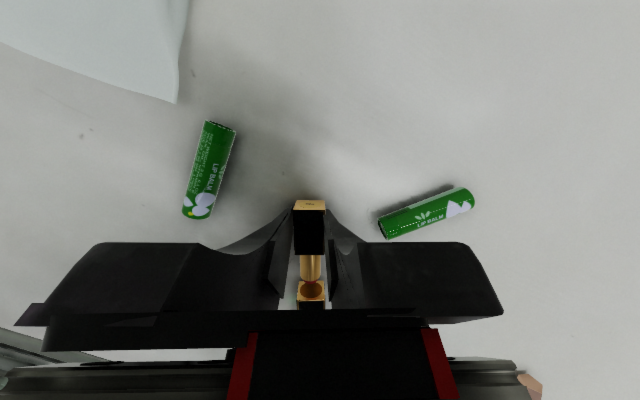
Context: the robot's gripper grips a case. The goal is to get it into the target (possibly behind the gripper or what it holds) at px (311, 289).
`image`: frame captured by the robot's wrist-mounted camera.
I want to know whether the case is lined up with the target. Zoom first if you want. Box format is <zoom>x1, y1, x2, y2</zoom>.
<zoom>250, 210, 360, 320</zoom>
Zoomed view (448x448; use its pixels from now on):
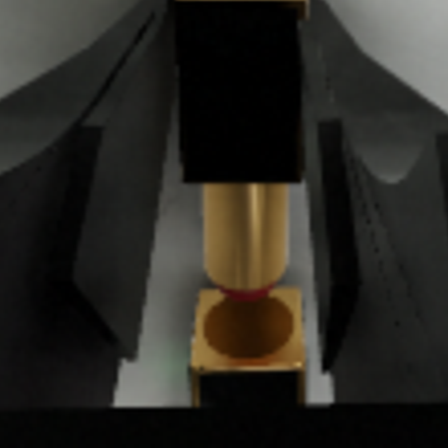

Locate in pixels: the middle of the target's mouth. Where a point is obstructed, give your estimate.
(248, 323)

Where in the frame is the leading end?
(246, 282)

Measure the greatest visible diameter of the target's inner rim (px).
92

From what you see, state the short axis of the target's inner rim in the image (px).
67

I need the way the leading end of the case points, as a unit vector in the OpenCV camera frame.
[-0.01, 0.95, 0.30]

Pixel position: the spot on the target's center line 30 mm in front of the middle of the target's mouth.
(244, 198)

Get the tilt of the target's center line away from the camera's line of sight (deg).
49

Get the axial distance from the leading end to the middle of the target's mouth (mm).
7.9

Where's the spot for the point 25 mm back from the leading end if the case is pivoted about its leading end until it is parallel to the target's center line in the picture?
(242, 177)

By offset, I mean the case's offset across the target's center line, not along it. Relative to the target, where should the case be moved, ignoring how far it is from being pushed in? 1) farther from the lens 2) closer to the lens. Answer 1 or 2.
2

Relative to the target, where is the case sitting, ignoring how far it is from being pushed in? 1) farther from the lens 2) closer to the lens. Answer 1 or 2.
1

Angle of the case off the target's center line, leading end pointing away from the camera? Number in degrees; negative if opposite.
2

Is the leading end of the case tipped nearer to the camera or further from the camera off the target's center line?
Further

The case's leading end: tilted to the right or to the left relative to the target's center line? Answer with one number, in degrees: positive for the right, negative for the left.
-1
